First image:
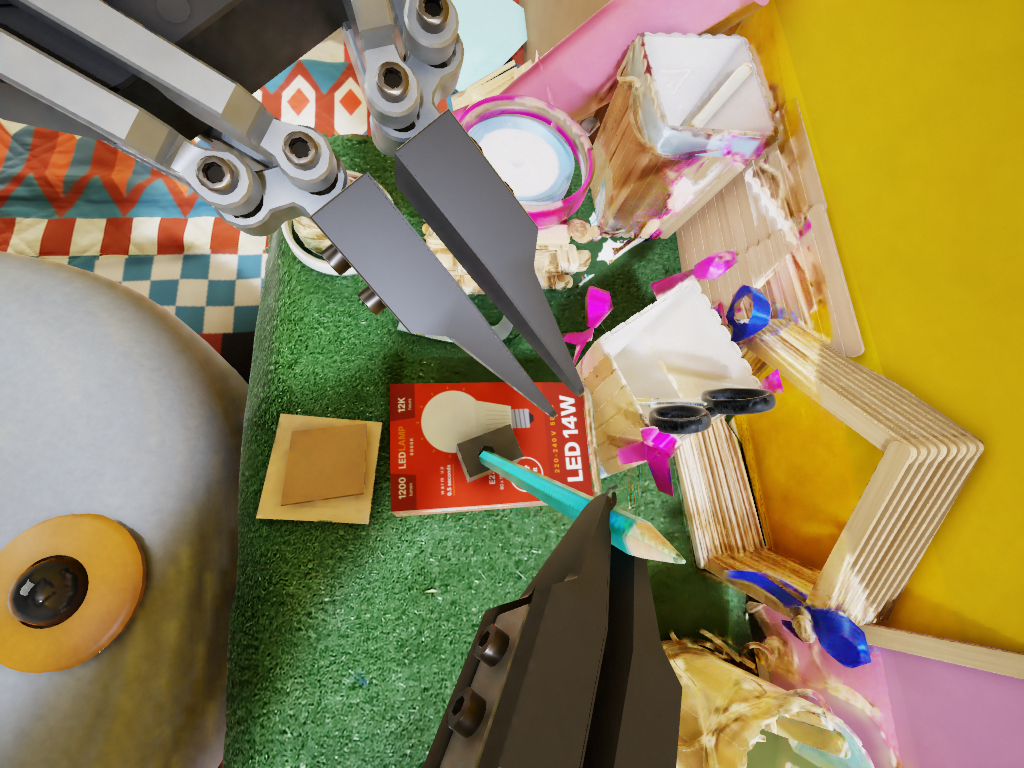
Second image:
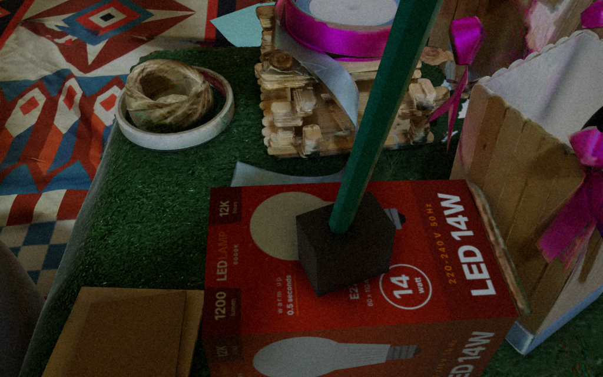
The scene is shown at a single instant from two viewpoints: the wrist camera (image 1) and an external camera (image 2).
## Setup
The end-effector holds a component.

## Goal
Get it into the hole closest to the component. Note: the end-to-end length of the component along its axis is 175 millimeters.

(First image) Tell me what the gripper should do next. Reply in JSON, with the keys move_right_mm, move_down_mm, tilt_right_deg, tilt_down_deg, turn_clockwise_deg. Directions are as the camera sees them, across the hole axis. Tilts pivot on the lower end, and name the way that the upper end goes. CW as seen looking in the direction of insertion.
{"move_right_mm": 0.7, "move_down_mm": -2.2, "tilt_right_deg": -7, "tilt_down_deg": -13, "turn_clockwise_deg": 0}

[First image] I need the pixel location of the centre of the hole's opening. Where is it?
[486, 453]

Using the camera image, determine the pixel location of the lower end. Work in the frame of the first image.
[485, 457]

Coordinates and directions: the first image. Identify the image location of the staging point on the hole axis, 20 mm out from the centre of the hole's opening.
[489, 448]

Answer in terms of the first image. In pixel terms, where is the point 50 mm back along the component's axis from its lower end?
[508, 469]

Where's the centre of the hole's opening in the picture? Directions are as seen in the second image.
[340, 225]

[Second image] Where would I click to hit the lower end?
[338, 225]

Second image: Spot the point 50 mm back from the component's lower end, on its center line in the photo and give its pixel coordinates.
[368, 144]

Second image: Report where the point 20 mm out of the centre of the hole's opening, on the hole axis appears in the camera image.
[341, 187]

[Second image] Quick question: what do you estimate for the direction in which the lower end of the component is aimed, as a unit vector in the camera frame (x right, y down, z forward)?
[-0.09, 0.49, 0.86]

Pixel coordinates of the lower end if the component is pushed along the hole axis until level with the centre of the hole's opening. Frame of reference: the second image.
[338, 230]

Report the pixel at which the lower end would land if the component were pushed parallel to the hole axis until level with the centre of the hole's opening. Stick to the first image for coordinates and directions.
[485, 458]
